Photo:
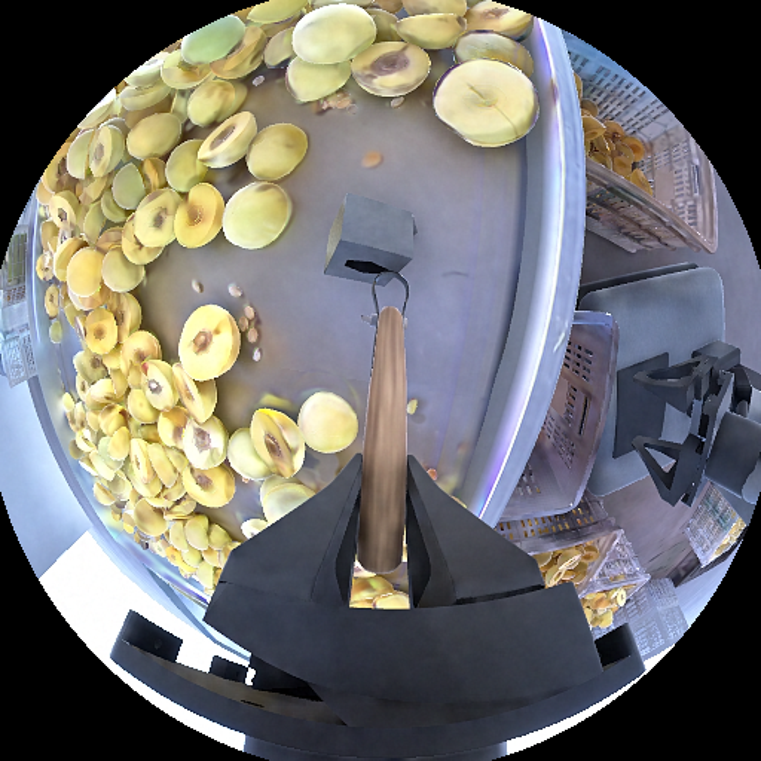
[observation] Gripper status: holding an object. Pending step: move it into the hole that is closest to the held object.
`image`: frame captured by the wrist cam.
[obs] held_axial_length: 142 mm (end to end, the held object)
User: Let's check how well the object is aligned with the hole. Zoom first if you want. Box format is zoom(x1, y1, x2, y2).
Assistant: zoom(300, 230, 460, 390)
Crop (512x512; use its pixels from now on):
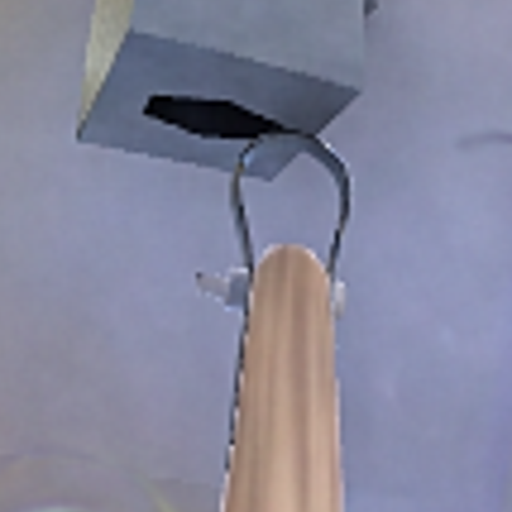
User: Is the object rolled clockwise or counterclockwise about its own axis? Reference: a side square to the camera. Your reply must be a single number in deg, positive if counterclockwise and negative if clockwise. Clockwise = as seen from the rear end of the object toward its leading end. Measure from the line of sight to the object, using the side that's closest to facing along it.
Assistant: -10
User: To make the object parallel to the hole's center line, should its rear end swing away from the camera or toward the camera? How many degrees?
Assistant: 8° away
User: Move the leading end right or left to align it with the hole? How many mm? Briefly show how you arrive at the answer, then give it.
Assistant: Leading end at (293, 137), hole at (213, 119)
Gap along the axis ≈ 3.2 mm
Pushed straight in, it lands at (293, 121)
Its miss has a component of 80.0 px right
Scale that way ≈ 6.06 px/mm
Offset = 80.0 / 6.06 = 13.2 mm
Answer: 13.2 mm left
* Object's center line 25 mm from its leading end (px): (288, 266)
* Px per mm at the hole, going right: 6.0
